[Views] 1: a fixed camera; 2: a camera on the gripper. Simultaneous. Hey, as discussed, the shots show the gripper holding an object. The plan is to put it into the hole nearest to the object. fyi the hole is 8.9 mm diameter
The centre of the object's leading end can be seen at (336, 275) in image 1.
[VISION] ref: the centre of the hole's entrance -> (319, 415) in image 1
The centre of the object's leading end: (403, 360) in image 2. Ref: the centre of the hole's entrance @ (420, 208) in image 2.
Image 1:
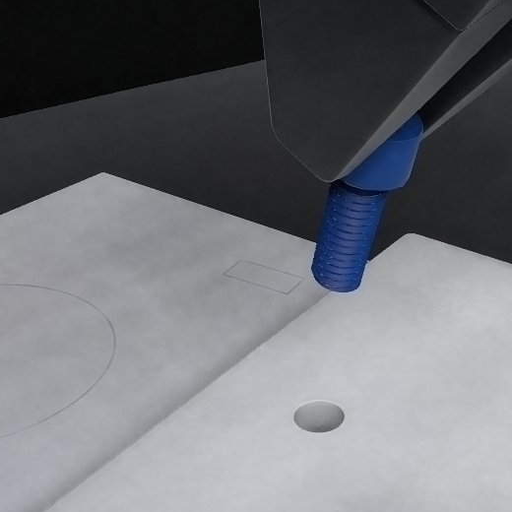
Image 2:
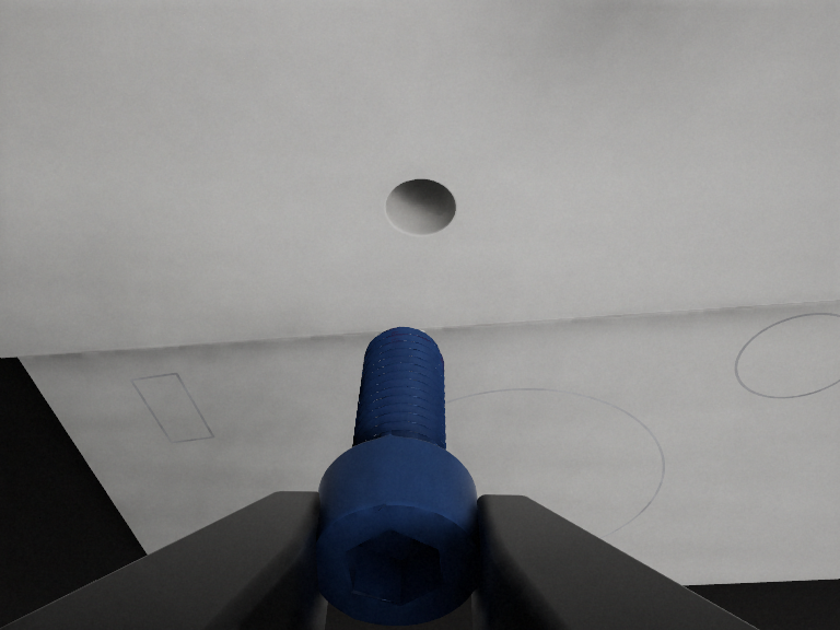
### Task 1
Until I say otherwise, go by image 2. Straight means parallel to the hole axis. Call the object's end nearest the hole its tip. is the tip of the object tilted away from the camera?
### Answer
yes

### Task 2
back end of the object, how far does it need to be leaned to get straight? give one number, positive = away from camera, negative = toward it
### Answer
+14°

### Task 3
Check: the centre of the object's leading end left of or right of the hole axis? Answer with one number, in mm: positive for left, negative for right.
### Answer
+1.6

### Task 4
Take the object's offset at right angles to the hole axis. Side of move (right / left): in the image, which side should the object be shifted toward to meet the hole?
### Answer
Right

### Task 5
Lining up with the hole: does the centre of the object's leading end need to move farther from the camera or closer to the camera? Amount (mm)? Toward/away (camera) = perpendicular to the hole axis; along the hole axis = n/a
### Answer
farther, 2.8 mm
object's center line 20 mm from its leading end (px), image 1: (362, 166)
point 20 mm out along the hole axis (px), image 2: (419, 316)
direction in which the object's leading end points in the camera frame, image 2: [0.00, -0.50, 0.86]
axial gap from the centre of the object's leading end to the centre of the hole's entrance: 29.4 mm
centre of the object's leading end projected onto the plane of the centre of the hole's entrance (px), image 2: (408, 191)
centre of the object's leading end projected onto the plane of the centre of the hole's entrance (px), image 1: (336, 417)

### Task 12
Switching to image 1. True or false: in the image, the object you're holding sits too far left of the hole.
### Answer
False

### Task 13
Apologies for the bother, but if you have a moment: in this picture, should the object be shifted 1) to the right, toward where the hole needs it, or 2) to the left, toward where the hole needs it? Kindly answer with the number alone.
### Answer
2
